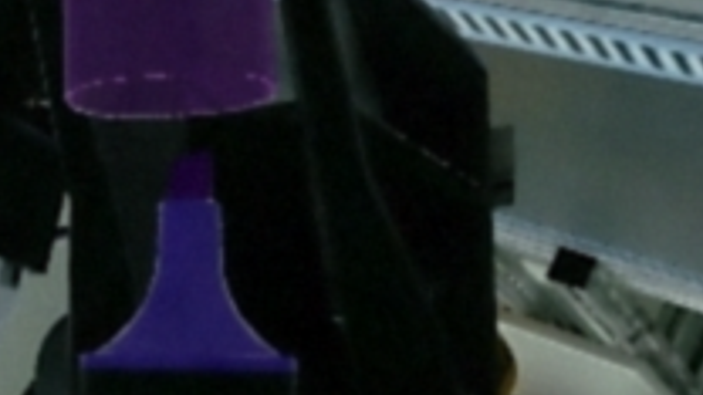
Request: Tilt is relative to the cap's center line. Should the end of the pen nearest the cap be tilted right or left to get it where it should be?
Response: left
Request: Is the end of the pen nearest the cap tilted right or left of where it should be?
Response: right
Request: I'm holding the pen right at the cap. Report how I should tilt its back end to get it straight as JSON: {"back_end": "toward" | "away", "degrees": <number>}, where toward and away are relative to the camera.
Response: {"back_end": "toward", "degrees": 5}
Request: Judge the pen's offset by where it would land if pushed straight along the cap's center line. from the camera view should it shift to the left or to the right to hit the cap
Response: to the left
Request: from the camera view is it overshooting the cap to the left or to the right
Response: to the right
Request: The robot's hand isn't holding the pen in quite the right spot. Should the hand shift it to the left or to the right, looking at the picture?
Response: It should shift it to the left.
